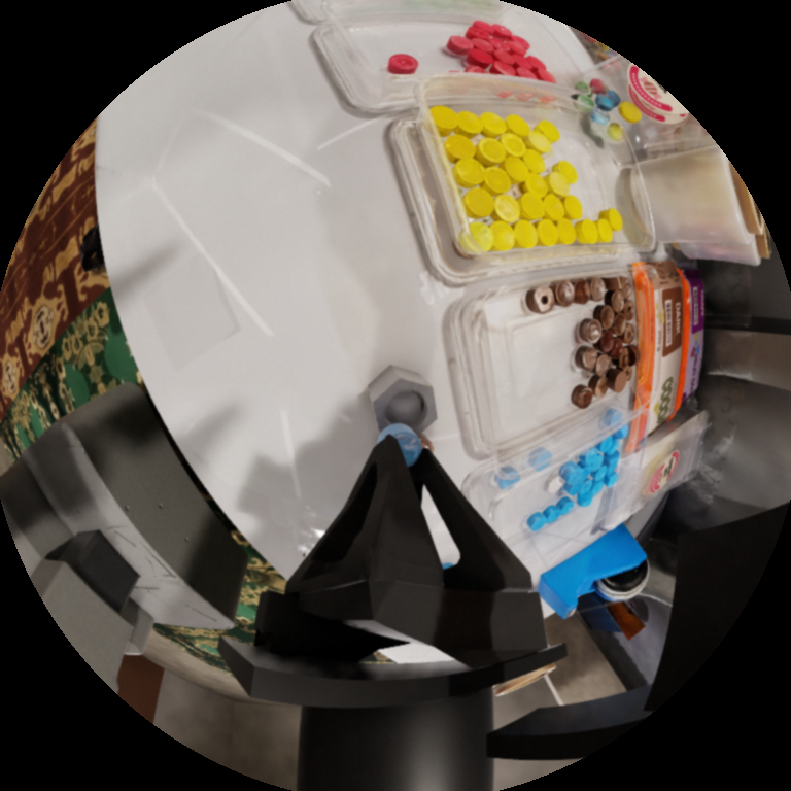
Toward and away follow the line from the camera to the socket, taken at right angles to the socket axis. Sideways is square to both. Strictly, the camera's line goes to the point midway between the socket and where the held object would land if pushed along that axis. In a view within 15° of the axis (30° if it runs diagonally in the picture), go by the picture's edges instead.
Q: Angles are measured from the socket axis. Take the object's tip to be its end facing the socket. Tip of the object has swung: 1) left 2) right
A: 1
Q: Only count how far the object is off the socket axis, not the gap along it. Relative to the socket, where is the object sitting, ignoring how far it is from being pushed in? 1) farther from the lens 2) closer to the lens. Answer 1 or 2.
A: 1
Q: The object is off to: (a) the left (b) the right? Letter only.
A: a
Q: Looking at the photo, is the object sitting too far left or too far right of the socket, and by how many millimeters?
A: Too far left, 11 mm
